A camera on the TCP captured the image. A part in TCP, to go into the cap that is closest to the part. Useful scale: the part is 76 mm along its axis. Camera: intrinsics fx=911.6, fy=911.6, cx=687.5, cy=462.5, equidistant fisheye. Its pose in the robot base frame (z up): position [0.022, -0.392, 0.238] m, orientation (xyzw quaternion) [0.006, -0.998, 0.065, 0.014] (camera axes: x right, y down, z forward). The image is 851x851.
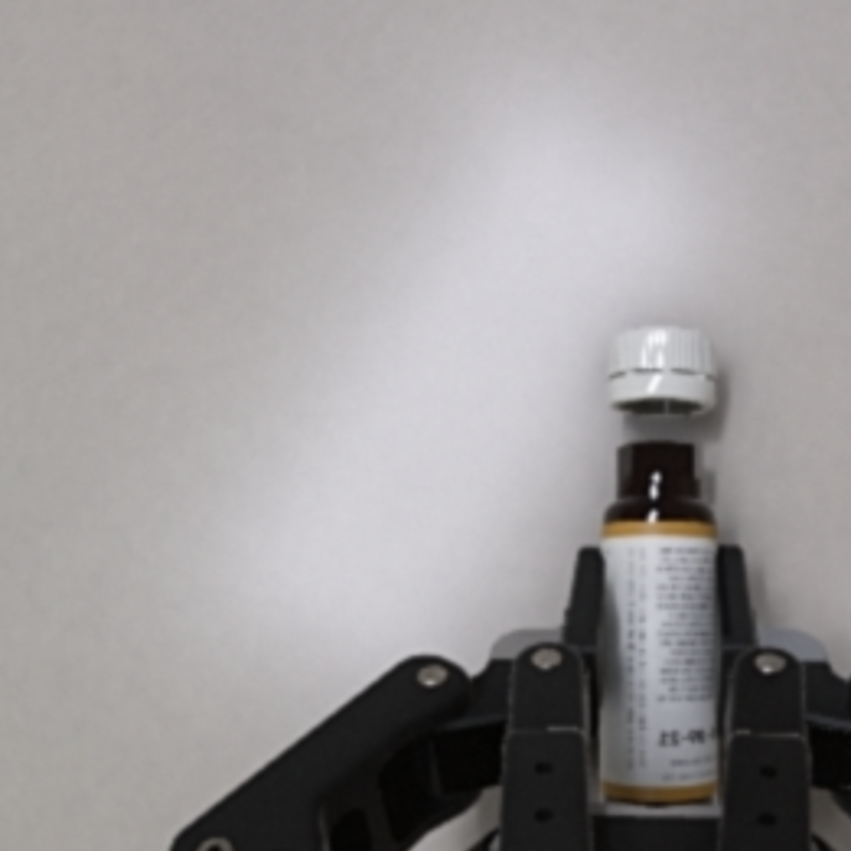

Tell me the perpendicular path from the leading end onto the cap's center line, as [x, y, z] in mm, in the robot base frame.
[-0.1, 0.0, -0.3]
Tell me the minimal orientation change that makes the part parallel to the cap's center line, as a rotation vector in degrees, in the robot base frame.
[-2, 0, 0]
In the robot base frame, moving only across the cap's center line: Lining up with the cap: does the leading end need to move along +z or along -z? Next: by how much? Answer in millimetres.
Unclear from this view: probably between 13.0 mm -z and 2.0 mm +z. A closer look or another angle would help.
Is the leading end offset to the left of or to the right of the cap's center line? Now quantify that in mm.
left, 0.1 mm
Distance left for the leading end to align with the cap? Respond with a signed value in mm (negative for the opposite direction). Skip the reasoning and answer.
-0.1
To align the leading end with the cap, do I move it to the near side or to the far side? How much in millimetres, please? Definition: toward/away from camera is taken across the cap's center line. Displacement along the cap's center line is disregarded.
Unclear from this view: probably between 9.0 mm to the near side and 6.0 mm to the far side. I'd look again from closer, or from another side.
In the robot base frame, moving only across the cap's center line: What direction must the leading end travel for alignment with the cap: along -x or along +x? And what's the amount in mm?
-x, 0.1 mm
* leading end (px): [660, 448]
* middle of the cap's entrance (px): [661, 407]
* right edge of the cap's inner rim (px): [705, 407]
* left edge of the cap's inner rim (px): [617, 406]
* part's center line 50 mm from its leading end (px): [659, 689]
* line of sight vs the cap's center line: 79°
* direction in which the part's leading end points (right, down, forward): [0.00, -0.99, 0.17]
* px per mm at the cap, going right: 4.7
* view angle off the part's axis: 79°
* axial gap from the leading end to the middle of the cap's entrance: 8.9 mm
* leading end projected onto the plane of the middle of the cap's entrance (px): [660, 406]
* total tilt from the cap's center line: 2°
